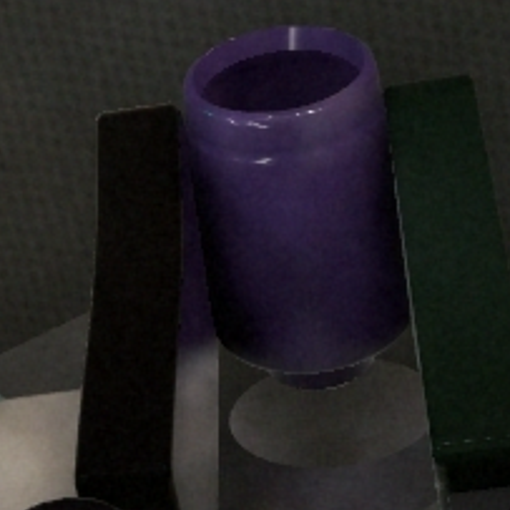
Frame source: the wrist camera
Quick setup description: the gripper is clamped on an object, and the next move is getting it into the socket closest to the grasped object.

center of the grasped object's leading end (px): (320, 359)
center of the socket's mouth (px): (334, 410)
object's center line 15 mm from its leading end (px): (299, 219)
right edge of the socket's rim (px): (440, 397)
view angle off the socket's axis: 60°
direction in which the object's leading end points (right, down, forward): [0.18, 0.84, 0.51]
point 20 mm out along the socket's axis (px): (306, 204)
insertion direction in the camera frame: [0.17, 0.91, 0.37]
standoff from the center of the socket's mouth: 3.7 mm
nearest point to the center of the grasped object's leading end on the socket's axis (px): (329, 373)
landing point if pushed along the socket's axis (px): (325, 394)
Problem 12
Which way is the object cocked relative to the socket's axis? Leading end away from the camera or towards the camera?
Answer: away
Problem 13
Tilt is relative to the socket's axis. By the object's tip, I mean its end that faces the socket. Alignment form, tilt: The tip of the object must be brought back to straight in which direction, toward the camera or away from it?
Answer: The tip must be brought back 9° toward the camera.
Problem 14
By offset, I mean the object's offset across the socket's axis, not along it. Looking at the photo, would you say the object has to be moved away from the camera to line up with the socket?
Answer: No
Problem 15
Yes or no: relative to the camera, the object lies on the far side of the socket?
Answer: Yes
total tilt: 9°
